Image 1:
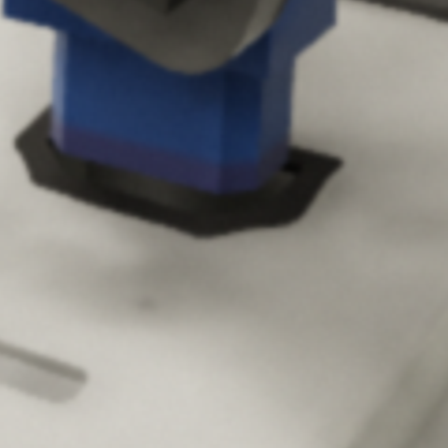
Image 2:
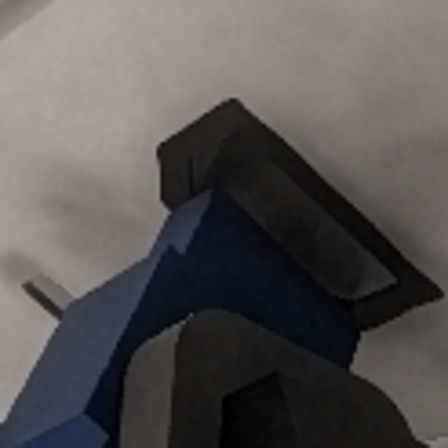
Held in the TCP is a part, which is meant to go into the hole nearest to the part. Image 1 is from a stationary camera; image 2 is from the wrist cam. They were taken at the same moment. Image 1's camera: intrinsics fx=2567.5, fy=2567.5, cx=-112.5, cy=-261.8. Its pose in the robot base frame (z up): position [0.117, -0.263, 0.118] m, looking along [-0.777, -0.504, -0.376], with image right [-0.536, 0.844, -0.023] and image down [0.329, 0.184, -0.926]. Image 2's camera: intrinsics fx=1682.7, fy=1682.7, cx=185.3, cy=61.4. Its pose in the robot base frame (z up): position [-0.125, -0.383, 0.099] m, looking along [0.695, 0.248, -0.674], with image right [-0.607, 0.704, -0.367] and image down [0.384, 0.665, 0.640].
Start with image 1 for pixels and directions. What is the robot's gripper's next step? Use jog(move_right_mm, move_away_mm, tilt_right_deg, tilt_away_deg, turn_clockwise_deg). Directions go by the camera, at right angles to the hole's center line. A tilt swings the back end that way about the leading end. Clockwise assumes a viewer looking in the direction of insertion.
jog(-0.2, 3.0, -1, -7, 0)

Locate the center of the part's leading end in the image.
(162, 153)

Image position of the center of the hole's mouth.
(160, 163)

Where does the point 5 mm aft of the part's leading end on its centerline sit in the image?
(164, 90)

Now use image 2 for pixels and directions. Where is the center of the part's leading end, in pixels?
(258, 274)

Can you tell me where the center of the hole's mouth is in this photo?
(278, 227)

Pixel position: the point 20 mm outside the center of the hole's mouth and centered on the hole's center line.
(184, 429)

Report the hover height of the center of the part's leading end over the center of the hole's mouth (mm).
2.7

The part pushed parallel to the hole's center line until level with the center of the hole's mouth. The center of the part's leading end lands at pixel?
(270, 250)

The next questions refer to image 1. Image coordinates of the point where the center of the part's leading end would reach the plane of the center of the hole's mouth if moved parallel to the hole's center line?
(161, 185)
